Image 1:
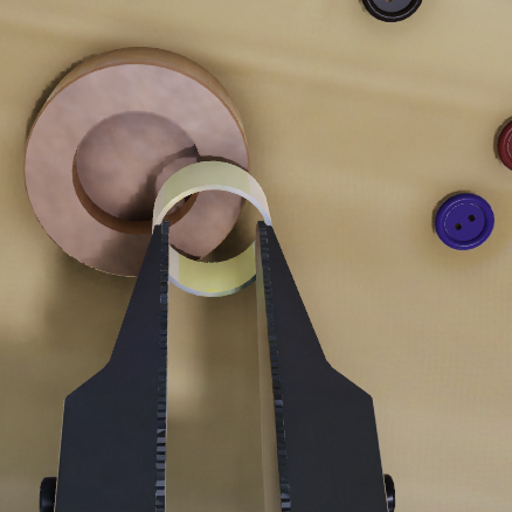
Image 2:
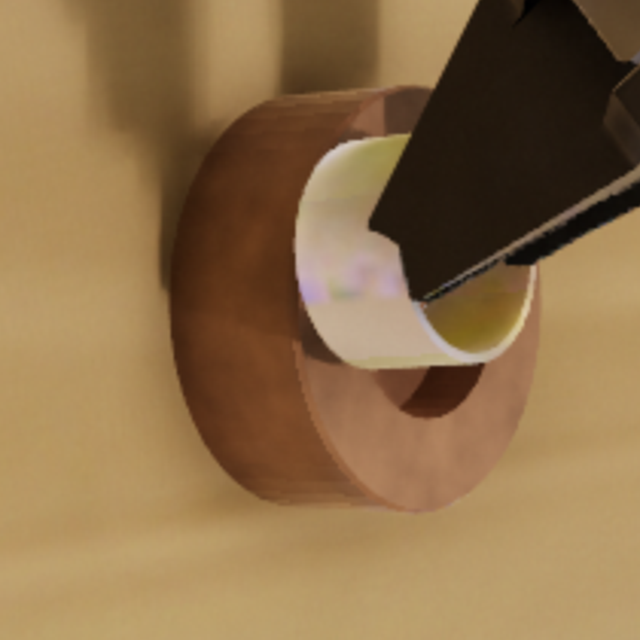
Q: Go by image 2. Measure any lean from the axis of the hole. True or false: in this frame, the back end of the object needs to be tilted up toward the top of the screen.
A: False
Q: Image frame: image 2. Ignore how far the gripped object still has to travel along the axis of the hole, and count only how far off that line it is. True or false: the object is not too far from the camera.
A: True
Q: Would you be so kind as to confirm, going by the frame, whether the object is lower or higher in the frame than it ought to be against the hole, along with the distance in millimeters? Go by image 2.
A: Higher, 3.8 mm
